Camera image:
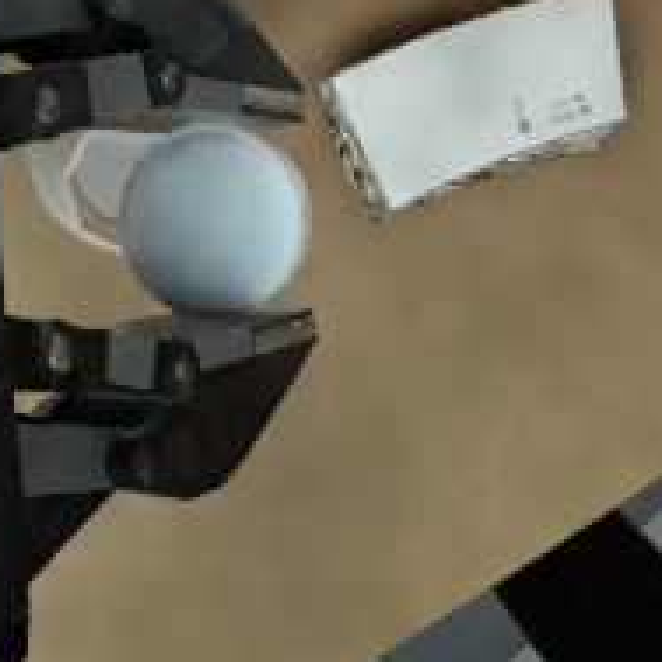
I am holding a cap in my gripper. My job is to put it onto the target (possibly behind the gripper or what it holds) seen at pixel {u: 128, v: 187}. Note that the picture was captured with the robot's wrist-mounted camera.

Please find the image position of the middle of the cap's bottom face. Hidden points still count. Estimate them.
x=222, y=220
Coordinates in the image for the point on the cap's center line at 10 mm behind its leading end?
x=214, y=220
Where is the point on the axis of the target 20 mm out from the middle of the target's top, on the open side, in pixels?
x=126, y=209
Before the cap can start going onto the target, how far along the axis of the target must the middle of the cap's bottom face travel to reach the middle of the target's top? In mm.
Hard to tell when looking along the axis: roughly 9 to 30 mm. A look from the side would help.
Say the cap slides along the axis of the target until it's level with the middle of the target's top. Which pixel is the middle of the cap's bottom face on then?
x=215, y=200
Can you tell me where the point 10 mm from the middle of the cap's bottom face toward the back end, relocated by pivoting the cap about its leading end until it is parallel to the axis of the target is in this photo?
x=226, y=233
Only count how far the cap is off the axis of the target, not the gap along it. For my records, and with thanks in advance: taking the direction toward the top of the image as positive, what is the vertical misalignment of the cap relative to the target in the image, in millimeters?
-5 mm
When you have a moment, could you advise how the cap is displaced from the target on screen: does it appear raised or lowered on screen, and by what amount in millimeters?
Lowered, 5 mm
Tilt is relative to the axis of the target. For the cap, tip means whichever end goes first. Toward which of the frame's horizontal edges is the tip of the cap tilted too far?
Toward the bottom edge
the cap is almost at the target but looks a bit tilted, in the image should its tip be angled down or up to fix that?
its tip should be angled up.
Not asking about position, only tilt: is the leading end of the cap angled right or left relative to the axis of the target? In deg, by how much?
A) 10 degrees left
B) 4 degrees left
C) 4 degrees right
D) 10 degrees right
D
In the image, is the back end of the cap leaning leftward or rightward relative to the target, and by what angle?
Leftward, 10°
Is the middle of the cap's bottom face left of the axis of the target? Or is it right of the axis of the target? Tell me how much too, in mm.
right, 17 mm
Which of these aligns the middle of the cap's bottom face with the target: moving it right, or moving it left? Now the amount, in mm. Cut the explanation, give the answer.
left, 17 mm
